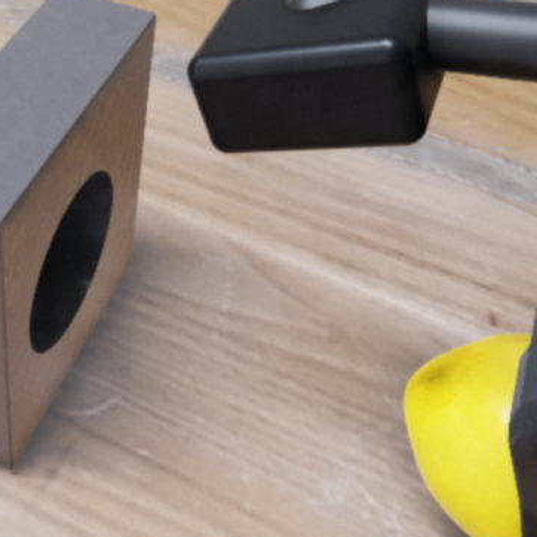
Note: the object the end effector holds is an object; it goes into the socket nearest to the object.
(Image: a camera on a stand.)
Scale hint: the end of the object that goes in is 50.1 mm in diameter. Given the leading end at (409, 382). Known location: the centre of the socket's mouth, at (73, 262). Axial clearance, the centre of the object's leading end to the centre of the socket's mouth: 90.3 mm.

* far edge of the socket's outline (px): (95, 270)
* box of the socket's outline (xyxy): [29, 171, 112, 353]
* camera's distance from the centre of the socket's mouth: 24.6 cm
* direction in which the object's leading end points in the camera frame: [-0.88, -0.45, 0.17]
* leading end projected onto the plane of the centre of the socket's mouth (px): (87, 263)
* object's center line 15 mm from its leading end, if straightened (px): (470, 404)
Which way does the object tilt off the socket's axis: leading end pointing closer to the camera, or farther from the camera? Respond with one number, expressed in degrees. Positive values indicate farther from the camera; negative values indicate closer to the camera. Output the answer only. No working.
-8
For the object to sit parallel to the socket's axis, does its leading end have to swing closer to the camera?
no
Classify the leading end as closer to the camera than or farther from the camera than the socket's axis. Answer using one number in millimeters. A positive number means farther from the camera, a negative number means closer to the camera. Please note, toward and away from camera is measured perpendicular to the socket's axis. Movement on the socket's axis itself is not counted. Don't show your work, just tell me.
13.9
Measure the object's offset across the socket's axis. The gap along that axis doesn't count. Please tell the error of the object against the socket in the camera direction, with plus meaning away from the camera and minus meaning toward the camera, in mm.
+13.9 mm
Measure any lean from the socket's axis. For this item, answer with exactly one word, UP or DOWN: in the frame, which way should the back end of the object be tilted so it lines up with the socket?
UP
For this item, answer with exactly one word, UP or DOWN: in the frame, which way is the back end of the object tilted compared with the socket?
DOWN
